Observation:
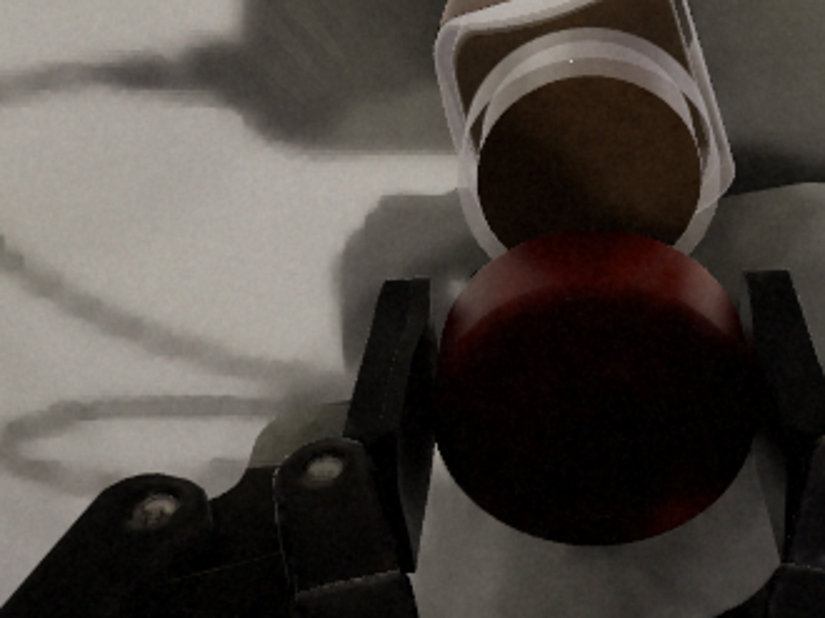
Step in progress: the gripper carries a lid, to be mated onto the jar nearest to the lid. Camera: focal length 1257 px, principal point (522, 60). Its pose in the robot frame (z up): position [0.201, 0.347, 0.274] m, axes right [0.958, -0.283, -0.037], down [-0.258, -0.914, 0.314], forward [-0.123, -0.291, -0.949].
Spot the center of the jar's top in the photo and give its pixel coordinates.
(589, 182)

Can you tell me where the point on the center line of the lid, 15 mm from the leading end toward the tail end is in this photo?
(593, 426)

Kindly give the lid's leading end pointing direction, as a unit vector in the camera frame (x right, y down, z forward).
[0.04, -0.39, 0.92]

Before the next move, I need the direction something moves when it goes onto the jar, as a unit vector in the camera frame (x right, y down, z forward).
[0.04, -0.31, 0.95]

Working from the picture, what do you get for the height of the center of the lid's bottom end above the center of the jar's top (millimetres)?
7.6 mm

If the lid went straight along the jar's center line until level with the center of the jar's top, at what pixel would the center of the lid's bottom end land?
(591, 331)

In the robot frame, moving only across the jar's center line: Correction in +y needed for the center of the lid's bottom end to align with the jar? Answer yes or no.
yes

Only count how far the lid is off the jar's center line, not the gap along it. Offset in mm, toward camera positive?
-24.6 mm

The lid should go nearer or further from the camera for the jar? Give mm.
Nearer, 24.6 mm.

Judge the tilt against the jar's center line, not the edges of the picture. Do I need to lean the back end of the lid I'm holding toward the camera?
Yes.

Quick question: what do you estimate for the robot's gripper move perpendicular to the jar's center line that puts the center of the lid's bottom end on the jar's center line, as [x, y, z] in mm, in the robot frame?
[6.3, 23.8, 0.0]

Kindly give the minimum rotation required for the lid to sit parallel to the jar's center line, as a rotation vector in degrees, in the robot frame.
[-4, 1, 0]

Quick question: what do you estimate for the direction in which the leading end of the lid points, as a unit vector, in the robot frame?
[0.02, 0.08, -1.00]

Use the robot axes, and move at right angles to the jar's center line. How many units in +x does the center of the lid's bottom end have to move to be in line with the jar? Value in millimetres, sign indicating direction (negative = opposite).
6.3
